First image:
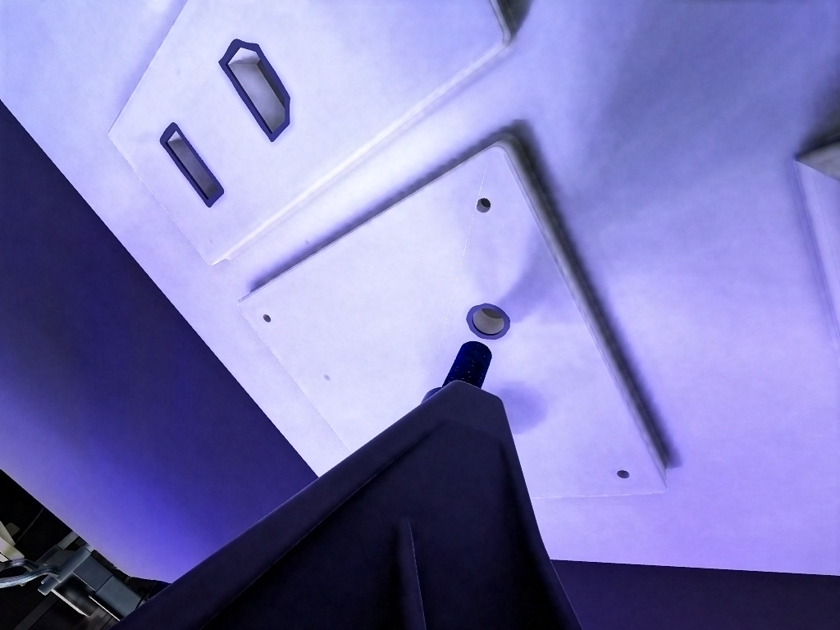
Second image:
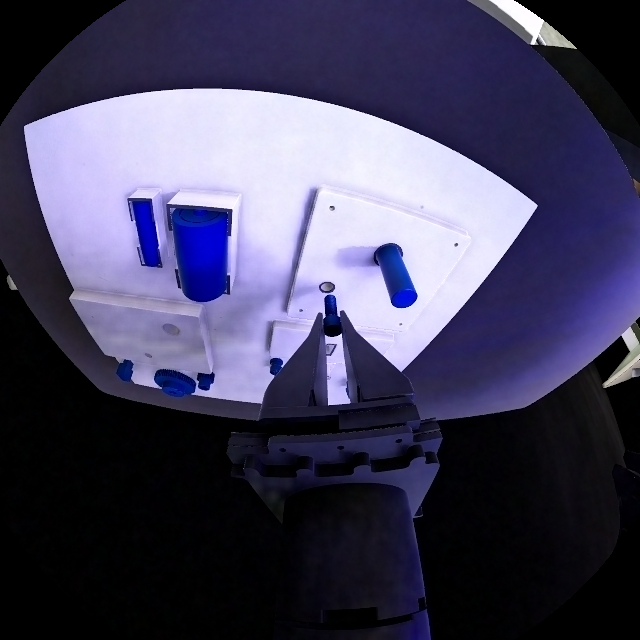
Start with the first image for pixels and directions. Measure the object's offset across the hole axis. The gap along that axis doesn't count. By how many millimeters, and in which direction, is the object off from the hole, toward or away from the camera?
2 mm away from the camera

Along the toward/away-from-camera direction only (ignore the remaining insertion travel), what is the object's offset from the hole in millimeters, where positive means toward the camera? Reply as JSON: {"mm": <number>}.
{"mm": -2}

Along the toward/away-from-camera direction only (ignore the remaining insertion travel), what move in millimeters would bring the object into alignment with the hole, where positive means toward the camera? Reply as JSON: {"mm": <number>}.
{"mm": 2}
